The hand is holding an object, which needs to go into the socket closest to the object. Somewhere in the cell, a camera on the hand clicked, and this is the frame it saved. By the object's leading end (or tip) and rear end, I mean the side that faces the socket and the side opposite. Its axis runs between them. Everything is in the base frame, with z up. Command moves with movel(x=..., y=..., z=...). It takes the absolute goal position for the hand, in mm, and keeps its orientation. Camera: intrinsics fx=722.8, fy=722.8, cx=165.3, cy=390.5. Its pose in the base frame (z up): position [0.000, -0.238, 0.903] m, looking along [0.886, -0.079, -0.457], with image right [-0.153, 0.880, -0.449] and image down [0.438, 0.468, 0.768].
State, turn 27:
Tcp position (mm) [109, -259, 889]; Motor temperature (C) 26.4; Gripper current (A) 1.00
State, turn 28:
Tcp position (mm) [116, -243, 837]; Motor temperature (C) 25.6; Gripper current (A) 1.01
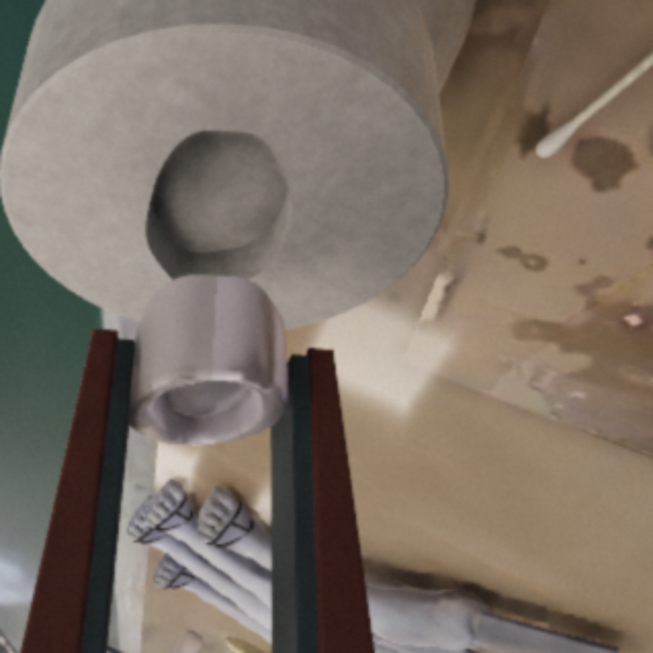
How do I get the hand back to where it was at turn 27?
movel(x=109, y=-259, z=889)
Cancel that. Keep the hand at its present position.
movel(x=116, y=-243, z=837)
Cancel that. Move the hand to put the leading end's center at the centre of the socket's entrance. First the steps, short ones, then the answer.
Now at [116, -243, 837]
Move by [0, -10, -26]
x: 116 + 0 = 116
y: -243 - 10 = -253
z: 837 - 26 = 811
Answer: movel(x=116, y=-253, z=811)
